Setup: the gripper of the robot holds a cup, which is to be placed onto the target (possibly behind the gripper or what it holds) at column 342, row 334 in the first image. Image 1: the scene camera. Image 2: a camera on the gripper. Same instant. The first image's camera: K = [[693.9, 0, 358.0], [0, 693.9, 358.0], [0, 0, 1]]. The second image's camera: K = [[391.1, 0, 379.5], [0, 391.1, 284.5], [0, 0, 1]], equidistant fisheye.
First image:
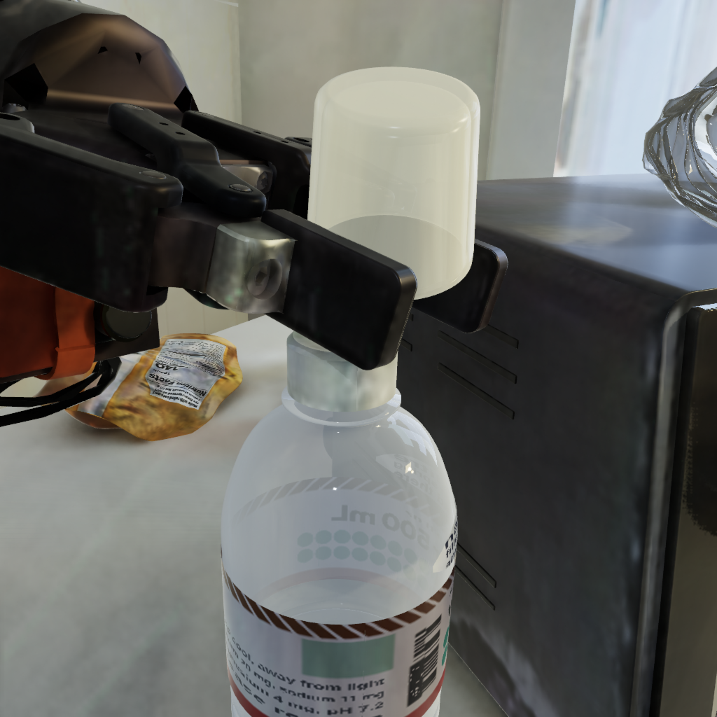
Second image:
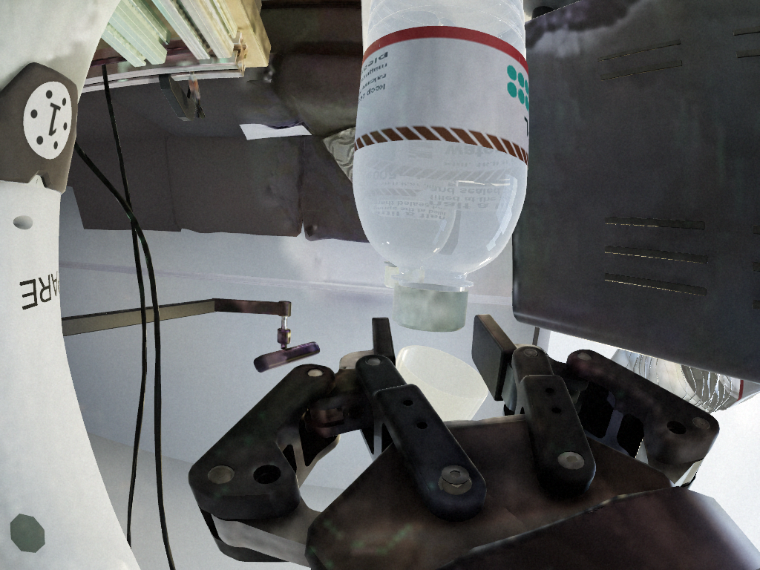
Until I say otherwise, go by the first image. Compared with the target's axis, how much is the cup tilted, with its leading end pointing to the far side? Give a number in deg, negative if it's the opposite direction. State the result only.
+19
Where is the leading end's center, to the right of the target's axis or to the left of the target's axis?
right
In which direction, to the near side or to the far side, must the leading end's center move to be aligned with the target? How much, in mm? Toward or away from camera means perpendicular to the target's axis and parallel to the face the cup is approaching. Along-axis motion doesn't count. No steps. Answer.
near side, 4.5 mm
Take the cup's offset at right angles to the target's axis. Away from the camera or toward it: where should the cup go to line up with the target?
Toward it
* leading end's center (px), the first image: (389, 253)
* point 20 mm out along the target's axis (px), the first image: (344, 253)
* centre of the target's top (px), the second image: (428, 324)
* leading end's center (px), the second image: (444, 370)
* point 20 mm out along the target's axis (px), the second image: (422, 376)
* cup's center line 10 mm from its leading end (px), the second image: (434, 390)
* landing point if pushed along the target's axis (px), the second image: (450, 323)
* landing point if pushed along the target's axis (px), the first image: (385, 329)
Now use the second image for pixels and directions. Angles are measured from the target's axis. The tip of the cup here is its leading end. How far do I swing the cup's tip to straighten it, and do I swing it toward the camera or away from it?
7°, away from the camera
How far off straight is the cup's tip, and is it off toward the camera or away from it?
7°, toward the camera
